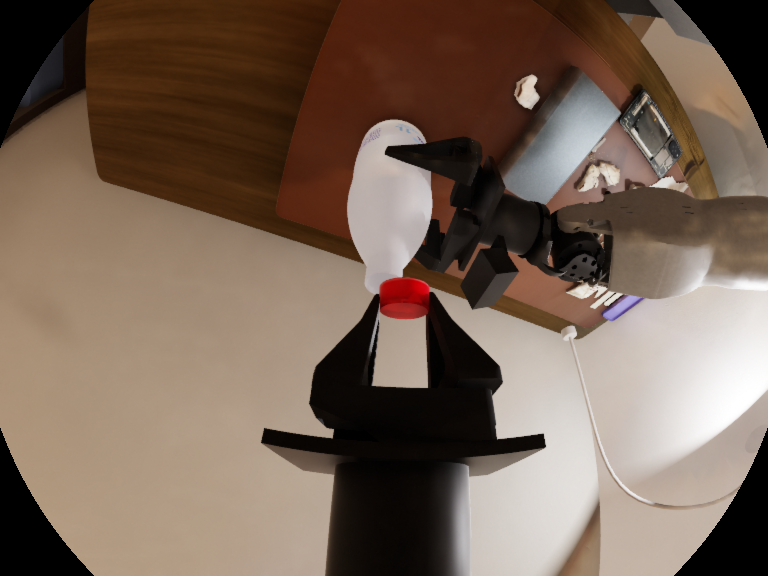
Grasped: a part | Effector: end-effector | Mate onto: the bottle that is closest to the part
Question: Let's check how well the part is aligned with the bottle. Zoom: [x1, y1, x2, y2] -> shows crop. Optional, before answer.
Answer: [300, 190, 450, 340]
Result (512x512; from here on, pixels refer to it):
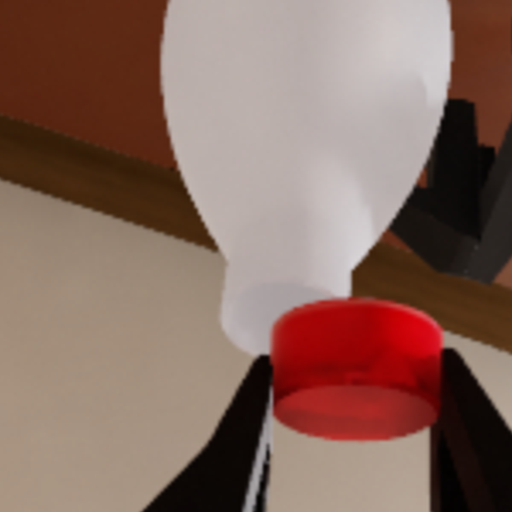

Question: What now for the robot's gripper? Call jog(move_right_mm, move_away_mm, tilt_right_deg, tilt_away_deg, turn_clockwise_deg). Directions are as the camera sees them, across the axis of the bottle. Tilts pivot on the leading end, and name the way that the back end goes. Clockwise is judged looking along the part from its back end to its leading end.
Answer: jog(-13.5, 5.6, 0, -15, 0)
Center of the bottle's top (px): [284, 322]
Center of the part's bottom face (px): [356, 335]
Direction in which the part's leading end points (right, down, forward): [0.05, -0.91, 0.42]
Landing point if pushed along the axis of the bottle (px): [357, 306]
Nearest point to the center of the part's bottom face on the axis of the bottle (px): [282, 351]
